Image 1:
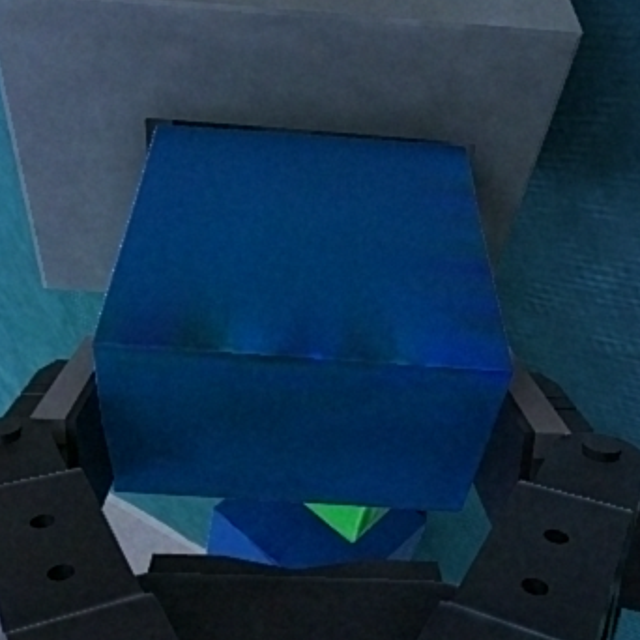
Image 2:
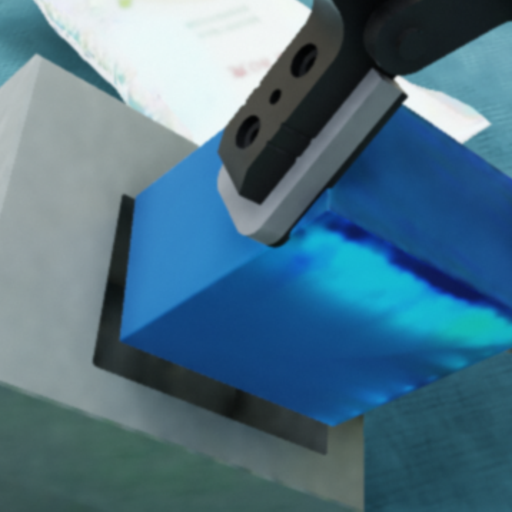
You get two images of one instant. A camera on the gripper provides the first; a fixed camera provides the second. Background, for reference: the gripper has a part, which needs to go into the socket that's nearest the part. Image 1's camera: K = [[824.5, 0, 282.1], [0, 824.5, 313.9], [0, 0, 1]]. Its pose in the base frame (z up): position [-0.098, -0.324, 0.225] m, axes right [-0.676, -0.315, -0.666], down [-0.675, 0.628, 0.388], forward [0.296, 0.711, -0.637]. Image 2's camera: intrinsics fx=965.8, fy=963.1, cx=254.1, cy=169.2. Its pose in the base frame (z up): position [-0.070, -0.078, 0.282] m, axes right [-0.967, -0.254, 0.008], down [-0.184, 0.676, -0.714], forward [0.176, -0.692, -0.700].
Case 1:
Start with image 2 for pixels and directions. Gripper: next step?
Tilt the part's back end 3.2° down in the image and 2.5° towards the camera, pivoting on its leading end. Shift the part 2 mm down in the image and 2 mm towards the camera. Then slide it straight in.
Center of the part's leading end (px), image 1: (304, 209)
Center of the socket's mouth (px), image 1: (303, 210)
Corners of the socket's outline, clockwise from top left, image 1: (144, 117), (478, 142), (435, 288), (155, 268)
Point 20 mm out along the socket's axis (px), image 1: (301, 274)
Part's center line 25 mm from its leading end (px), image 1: (303, 286)
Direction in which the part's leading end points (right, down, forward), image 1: [0.03, -0.69, 0.72]
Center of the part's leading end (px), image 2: (236, 314)
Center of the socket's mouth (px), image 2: (227, 327)
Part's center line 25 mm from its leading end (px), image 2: (309, 272)
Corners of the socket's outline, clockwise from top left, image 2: (122, 192), (331, 298), (327, 456), (91, 365)
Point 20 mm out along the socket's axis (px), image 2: (284, 300)
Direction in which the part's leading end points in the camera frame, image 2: [-0.66, 0.46, 0.59]
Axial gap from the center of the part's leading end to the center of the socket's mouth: 3 mm
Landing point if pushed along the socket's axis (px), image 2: (228, 317)
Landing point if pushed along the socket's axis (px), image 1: (305, 201)
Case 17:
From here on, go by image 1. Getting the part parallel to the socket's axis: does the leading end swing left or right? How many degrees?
0.2° right
